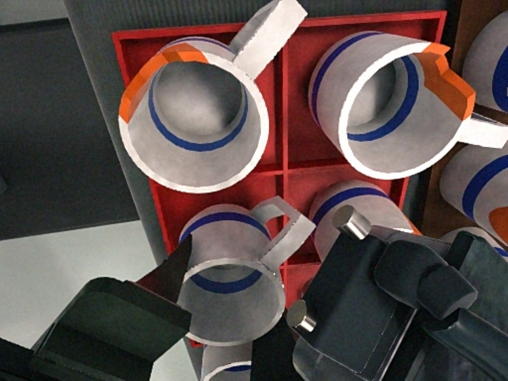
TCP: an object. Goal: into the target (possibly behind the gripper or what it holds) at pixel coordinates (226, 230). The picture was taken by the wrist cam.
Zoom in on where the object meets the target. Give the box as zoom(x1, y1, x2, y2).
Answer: zoom(80, 110, 350, 380)
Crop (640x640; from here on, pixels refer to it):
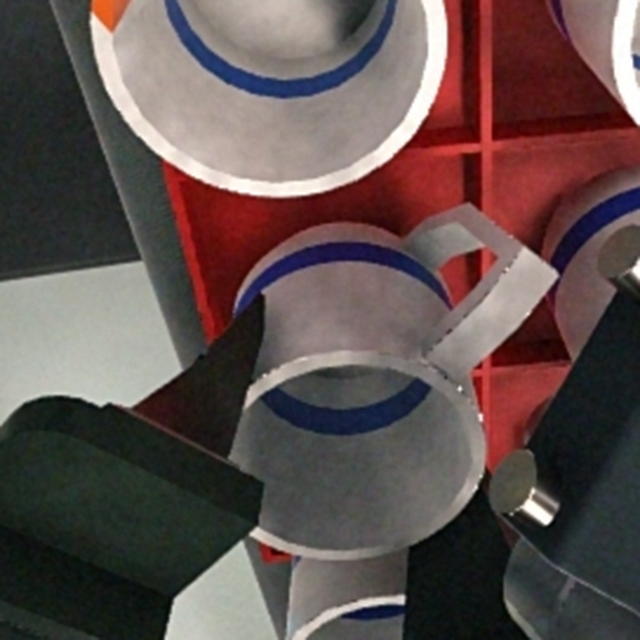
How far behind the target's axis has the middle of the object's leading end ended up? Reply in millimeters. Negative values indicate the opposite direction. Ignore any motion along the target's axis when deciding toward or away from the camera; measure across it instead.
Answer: 0.8
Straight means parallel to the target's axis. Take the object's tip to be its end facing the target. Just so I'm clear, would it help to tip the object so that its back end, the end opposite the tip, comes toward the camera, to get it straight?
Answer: No
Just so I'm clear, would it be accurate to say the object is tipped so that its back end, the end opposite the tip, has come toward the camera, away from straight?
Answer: Yes
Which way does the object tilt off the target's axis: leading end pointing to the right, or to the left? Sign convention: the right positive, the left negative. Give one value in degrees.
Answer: 1
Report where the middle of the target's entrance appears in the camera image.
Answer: (346, 285)
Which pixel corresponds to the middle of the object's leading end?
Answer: (344, 300)
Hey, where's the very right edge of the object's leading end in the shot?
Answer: (434, 295)
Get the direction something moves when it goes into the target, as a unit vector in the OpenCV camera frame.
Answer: [-0.11, -0.51, 0.85]
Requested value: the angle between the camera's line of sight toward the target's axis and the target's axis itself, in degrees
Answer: 38°
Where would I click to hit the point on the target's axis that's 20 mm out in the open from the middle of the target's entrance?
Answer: (349, 335)
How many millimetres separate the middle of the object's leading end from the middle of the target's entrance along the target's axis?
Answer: 5.4 mm
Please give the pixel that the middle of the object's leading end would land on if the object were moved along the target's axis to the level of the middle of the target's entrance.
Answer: (343, 288)
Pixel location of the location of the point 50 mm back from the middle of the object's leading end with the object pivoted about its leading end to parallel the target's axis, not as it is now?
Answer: (352, 450)
